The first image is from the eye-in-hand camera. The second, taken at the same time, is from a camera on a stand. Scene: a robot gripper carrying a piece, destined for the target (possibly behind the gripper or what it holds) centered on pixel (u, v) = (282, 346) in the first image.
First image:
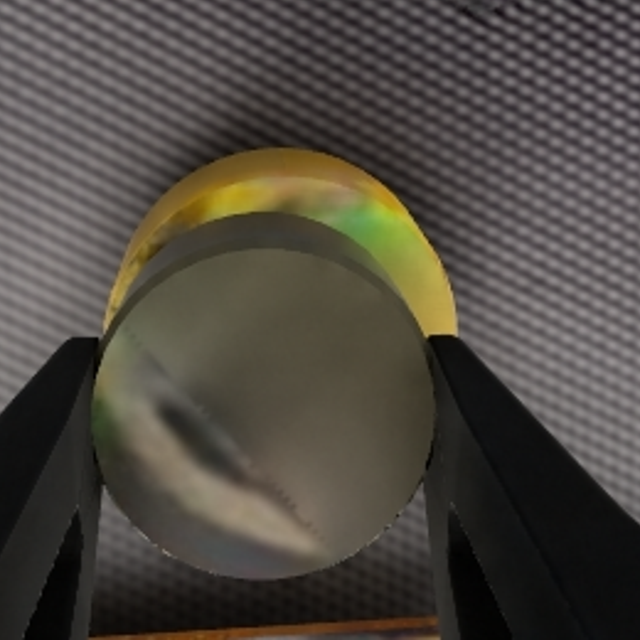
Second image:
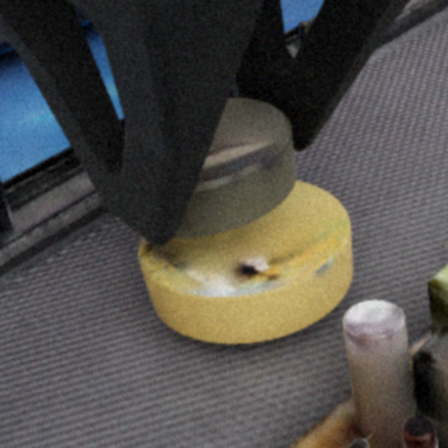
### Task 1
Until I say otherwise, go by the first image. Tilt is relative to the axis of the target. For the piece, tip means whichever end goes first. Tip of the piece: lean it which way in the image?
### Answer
Left
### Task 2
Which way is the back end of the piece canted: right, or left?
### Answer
It's canted left.
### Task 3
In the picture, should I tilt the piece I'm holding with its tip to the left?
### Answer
Yes
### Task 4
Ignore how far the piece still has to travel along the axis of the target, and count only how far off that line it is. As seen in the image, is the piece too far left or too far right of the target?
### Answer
Too far left
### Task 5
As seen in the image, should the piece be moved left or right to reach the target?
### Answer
Right
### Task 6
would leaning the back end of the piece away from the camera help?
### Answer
yes
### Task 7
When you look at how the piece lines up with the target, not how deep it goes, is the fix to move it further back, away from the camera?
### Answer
Yes
